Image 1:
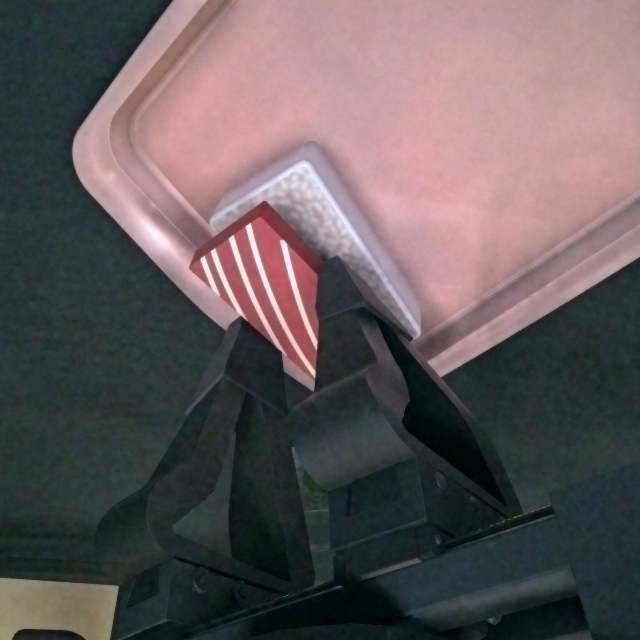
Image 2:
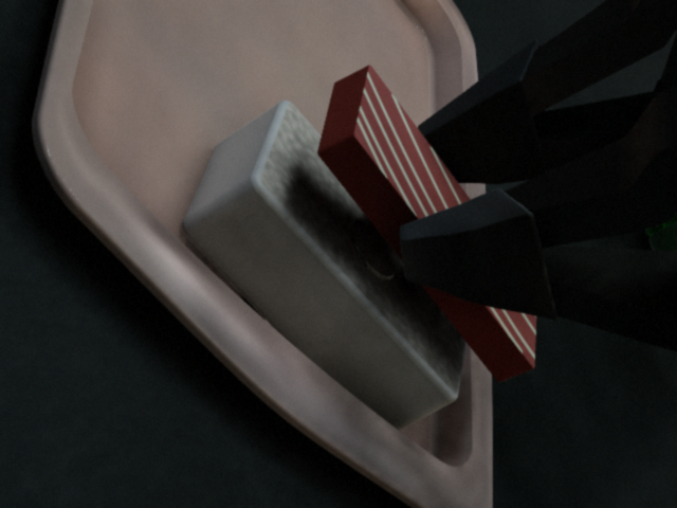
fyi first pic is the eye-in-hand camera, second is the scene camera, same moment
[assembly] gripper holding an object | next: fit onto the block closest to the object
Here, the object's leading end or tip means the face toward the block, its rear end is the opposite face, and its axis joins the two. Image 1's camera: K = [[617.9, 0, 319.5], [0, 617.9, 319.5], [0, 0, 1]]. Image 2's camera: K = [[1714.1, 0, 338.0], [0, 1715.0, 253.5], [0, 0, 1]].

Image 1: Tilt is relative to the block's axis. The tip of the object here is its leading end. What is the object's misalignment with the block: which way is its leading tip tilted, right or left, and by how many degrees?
Left, 3 degrees

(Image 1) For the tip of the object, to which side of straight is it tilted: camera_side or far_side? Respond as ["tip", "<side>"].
["tip", "camera_side"]

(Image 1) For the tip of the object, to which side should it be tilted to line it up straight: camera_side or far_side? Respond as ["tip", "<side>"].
["tip", "far_side"]

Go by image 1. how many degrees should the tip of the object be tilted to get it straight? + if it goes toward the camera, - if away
-6°

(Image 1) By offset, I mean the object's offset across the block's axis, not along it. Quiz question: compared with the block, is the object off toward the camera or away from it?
Away from it

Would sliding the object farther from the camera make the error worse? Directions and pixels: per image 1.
Yes

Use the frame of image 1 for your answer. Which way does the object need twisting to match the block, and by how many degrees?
Clockwise, 6°

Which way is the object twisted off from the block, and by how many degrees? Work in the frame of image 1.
Counterclockwise, 6°

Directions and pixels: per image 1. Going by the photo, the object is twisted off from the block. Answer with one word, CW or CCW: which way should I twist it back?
CW
